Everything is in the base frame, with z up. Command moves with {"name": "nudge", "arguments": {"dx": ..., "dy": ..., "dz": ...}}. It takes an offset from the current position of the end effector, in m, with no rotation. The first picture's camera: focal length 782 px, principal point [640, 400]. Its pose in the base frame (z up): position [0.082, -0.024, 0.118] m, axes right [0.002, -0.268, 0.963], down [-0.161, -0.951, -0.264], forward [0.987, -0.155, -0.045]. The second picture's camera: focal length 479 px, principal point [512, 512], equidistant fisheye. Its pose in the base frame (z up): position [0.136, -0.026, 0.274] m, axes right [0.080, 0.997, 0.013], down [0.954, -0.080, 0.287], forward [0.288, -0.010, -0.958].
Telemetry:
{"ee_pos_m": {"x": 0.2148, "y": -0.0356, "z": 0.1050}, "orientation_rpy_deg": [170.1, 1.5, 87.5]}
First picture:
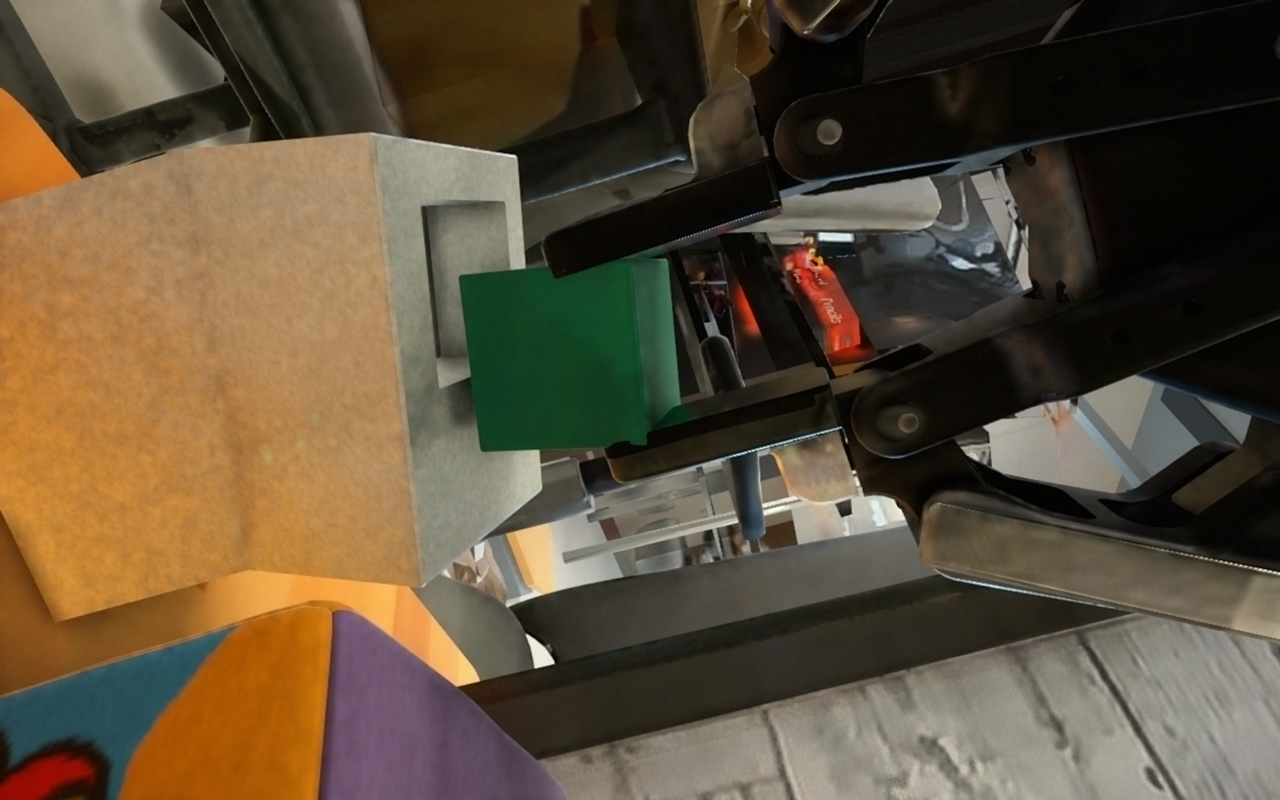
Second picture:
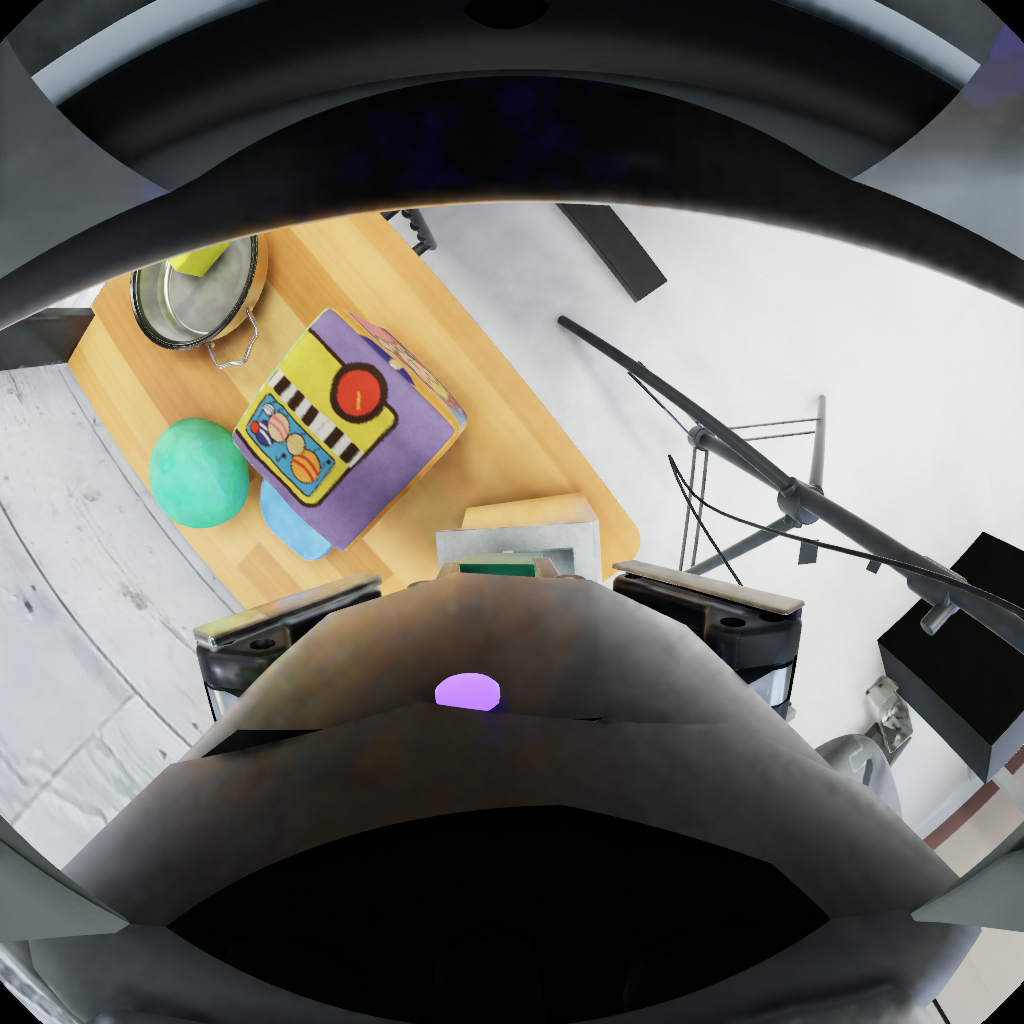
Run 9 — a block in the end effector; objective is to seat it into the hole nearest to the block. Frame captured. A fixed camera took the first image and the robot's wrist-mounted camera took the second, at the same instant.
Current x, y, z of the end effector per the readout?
{"x": 0.2148, "y": -0.0356, "z": 0.1050}
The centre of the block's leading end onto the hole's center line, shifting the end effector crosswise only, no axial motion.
{"name": "nudge", "arguments": {"dx": -0.0004, "dy": 0.0120, "dz": 0.0029}}
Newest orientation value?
[170.1, 1.5, 87.5]
